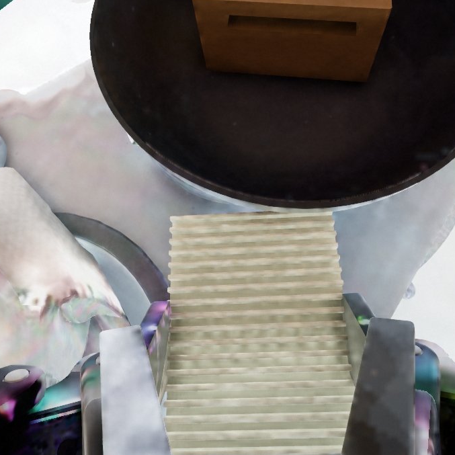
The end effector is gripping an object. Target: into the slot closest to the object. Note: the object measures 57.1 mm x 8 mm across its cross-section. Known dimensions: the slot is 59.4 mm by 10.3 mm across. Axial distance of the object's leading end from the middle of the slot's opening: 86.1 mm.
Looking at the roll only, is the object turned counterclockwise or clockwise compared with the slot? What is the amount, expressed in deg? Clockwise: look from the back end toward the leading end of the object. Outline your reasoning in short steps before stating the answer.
Across its leading end, its midline runs from (172, 218) to (331, 210)
Matched to the slot, that would run from (171, 218) to (331, 210)
So it's rolled about 1° counterclockwise
Final answer: Counterclockwise, 1 degree
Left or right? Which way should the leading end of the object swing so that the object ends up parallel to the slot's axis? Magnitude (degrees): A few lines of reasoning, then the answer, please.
Leading end at (250, 214)
50 mm back along its center line: (260, 383)
If it were straight, that would be at (233, 381)
The difference has a component of 27.0 px right
At about 3.35 px/mm, that's 27.0 / 3.35 = 8.1 mm
Its back end leans asin(8.1 / 50) = 9° that way, so its leading end points left
Final answer: Right, 9 degrees
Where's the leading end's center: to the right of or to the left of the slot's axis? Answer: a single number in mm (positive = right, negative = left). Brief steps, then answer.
Leading end at (250, 214), slot at (291, 25)
Gap along the axis ≈ 86.1 mm
Pushed straight in, it lands at (271, 23)
Its miss has a component of 20.0 px left
Scale that way ≈ 2.22 px/mm
Offset = 20.0 / 2.22 = 9.0 mm
Final answer: -9.0
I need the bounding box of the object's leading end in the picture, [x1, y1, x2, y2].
[169, 207, 332, 221]
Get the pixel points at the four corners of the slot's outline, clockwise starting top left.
(225, 14), (360, 22), (356, 36), (227, 28)
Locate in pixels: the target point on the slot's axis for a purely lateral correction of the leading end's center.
(276, 217)
